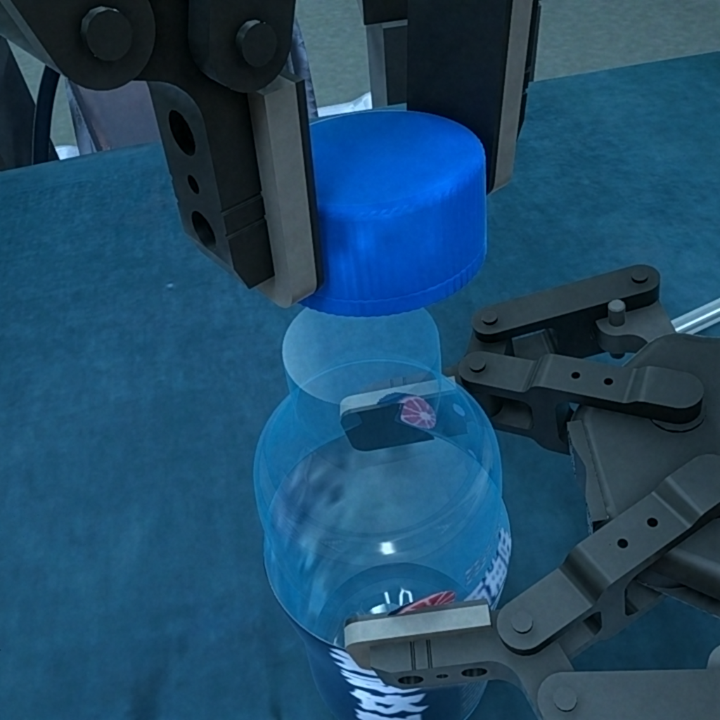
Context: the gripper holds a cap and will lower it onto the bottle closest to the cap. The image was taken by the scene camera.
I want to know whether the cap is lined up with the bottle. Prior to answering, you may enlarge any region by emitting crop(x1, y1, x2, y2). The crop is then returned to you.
crop(170, 60, 600, 490)
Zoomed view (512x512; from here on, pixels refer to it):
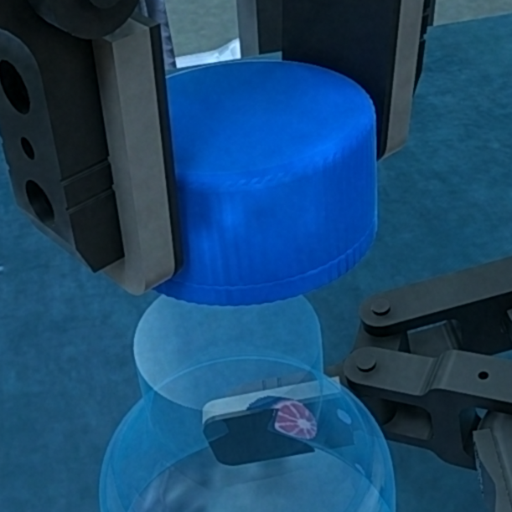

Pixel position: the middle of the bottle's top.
(226, 336)

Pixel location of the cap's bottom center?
(246, 230)

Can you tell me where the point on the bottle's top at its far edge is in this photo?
(220, 270)

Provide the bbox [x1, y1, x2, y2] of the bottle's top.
[134, 270, 320, 410]

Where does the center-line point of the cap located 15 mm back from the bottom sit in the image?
(237, 144)

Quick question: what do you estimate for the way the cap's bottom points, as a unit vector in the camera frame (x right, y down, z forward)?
[0.11, 0.77, 0.63]

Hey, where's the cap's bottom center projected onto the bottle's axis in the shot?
(214, 234)

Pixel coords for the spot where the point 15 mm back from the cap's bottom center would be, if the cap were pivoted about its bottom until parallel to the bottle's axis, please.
(240, 153)

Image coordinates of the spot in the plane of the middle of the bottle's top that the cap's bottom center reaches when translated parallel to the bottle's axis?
(255, 333)

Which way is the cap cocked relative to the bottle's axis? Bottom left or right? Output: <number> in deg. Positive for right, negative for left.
1

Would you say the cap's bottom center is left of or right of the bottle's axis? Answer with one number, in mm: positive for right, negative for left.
5

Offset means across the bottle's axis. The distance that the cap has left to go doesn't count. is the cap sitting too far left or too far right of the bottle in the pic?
too far right

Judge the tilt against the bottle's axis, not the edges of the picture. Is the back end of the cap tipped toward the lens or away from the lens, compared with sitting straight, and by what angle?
Away from the lens, 10°

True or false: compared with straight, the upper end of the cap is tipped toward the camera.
False

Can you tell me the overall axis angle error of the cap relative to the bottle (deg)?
10
